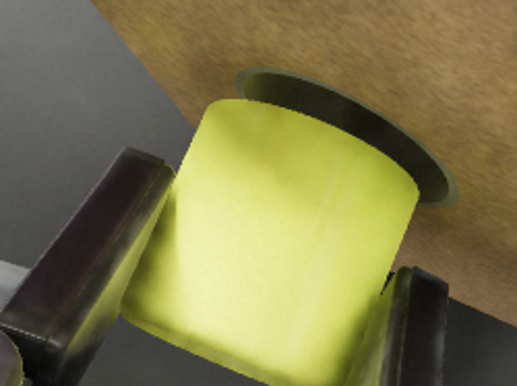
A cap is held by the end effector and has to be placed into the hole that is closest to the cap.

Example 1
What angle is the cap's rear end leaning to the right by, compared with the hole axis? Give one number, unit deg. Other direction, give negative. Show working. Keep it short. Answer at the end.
Leading end at (312, 155)
20 mm back along its center line: (253, 291)
If it were straight, that would be at (237, 284)
The difference has a component of 17.8 px to the right
At about 7.73 px/mm, that's 17.8 / 7.73 = 2.3 mm
Its rear end leans asin(2.3 / 20) = 7° that way, so its leading end points to the left
Final answer: 7

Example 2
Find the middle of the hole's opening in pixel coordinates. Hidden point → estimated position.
(343, 141)

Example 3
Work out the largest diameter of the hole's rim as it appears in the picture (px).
232 px

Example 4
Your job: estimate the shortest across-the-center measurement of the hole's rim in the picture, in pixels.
72 px

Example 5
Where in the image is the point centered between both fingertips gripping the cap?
(263, 267)

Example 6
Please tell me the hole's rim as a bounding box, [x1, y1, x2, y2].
[243, 72, 448, 203]

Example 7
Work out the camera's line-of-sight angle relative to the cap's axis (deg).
74 deg

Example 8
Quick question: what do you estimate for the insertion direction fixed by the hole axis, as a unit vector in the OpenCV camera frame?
[0.48, -0.84, 0.25]

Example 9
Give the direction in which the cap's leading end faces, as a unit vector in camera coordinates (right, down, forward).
[0.38, -0.89, 0.25]

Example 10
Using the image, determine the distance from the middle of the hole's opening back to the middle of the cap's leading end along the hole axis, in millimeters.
4.4 mm

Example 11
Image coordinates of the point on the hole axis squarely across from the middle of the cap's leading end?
(328, 168)

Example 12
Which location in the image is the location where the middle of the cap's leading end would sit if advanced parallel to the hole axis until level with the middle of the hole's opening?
(327, 128)
